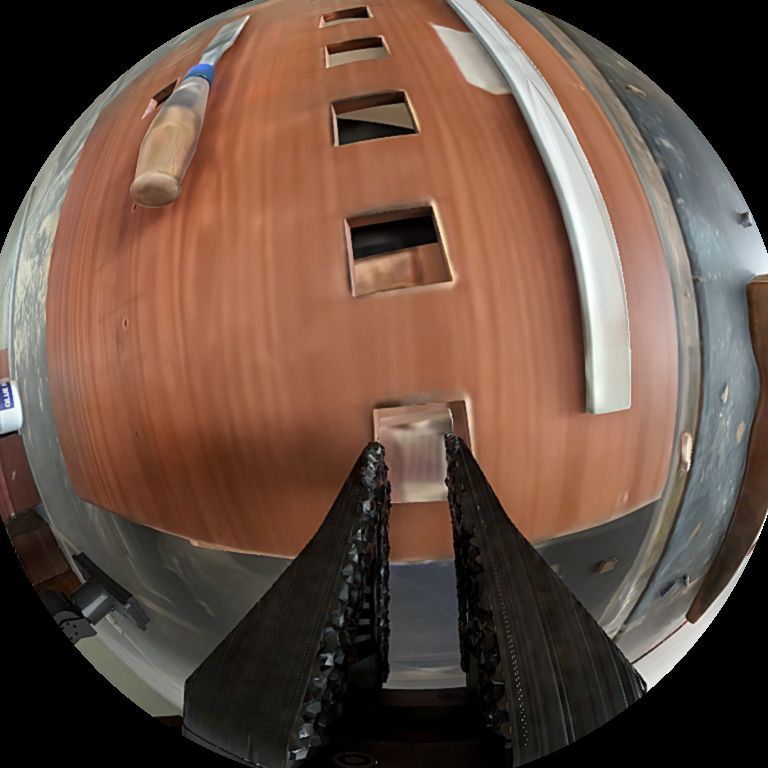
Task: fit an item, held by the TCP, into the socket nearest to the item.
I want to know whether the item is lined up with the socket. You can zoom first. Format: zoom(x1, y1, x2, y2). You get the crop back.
zoom(310, 320, 510, 520)
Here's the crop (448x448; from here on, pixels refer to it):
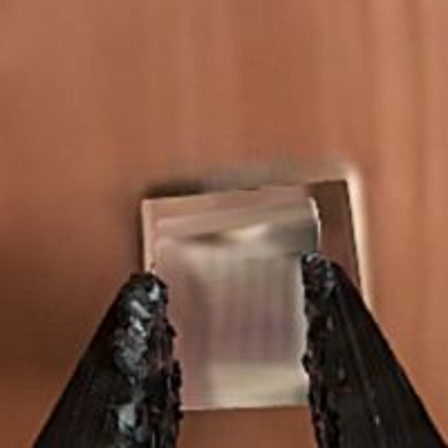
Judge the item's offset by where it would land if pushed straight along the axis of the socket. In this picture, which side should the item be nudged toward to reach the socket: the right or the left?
It should be nudged toward the right.
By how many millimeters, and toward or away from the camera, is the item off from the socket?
1.1 mm toward the camera.
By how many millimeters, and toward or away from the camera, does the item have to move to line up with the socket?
1.1 mm away from the camera.
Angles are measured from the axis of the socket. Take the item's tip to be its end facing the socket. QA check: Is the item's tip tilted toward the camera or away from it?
The tip is tilted 18° toward the camera.
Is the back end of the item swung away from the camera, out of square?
Yes
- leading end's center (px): [238, 301]
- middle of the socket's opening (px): [250, 280]
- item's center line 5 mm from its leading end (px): [238, 324]
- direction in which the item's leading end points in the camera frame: [0.09, -0.42, 0.90]
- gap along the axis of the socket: 11.5 mm
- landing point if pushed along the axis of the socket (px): [237, 275]
